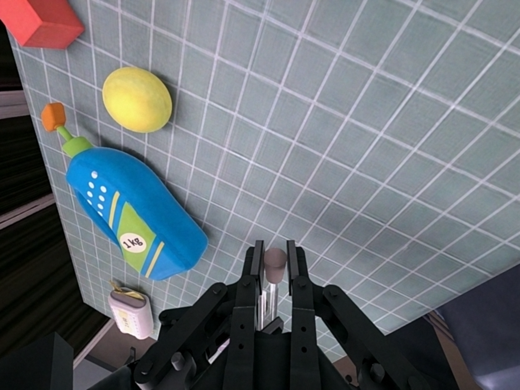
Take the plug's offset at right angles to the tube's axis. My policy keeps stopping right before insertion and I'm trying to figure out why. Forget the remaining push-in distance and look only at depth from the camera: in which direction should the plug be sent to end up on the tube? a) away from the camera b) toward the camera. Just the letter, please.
b
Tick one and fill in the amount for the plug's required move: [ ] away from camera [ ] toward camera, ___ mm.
Toward camera, 2.8 mm
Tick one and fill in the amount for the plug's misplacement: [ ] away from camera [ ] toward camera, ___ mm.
Away from camera, 2.8 mm
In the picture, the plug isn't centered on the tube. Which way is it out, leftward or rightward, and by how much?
Rightward, 4.7 mm
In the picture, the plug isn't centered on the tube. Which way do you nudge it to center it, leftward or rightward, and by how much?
Leftward, 4.7 mm
